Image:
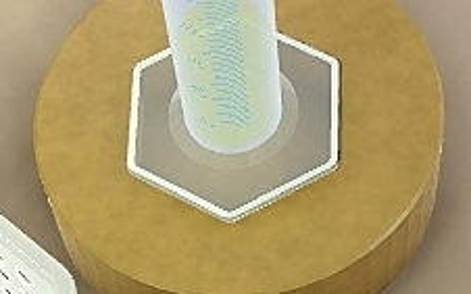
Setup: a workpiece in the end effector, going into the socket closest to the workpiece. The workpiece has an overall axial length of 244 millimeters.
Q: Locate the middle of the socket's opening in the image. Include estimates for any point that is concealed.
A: [235, 113]
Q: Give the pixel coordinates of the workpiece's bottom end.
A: [234, 119]
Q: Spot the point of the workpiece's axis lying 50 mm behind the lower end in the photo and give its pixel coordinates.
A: [221, 27]
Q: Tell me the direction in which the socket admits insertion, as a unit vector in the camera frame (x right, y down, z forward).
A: [0.13, 0.37, 0.92]
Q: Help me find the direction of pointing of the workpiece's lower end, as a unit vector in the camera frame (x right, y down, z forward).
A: [0.14, 0.36, 0.92]
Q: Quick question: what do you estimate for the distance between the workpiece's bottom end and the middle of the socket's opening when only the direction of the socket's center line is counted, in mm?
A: 4.7 mm
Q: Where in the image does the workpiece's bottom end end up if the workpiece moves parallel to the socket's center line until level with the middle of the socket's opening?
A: [234, 127]
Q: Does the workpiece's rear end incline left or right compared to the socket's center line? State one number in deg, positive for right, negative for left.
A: 0
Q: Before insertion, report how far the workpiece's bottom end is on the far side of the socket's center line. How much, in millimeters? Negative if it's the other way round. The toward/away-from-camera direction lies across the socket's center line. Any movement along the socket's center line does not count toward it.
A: -5.4
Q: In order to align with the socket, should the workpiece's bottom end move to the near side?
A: no
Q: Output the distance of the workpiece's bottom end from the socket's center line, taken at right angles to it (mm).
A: 5.5 mm
